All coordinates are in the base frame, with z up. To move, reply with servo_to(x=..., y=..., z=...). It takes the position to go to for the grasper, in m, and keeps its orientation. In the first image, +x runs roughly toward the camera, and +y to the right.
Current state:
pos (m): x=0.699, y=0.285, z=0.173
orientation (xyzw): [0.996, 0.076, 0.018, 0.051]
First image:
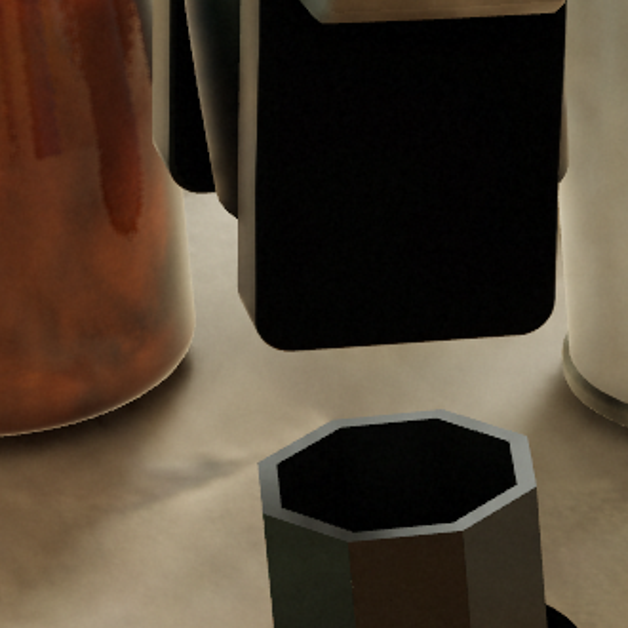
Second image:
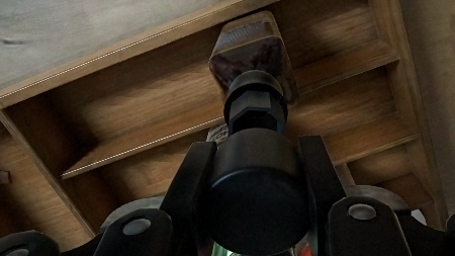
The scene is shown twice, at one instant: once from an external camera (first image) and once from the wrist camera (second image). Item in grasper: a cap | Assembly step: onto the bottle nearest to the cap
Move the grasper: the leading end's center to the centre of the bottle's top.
servo_to(x=0.699, y=0.283, z=0.149)
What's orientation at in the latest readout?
[0.996, 0.076, 0.018, 0.051]
